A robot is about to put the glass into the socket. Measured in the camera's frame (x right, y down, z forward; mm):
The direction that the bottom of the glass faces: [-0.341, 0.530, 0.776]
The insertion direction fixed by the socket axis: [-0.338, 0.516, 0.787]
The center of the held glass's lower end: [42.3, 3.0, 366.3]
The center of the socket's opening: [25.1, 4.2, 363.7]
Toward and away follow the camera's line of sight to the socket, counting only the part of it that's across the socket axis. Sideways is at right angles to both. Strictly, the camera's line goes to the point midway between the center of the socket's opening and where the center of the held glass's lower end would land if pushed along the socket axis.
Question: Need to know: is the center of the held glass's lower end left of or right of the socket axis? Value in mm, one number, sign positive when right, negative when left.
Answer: 12.4
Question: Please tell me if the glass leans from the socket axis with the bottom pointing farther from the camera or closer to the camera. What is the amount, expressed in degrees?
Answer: closer, 1°
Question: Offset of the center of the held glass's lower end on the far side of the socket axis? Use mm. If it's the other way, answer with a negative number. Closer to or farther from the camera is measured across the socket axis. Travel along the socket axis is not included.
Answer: 11.5
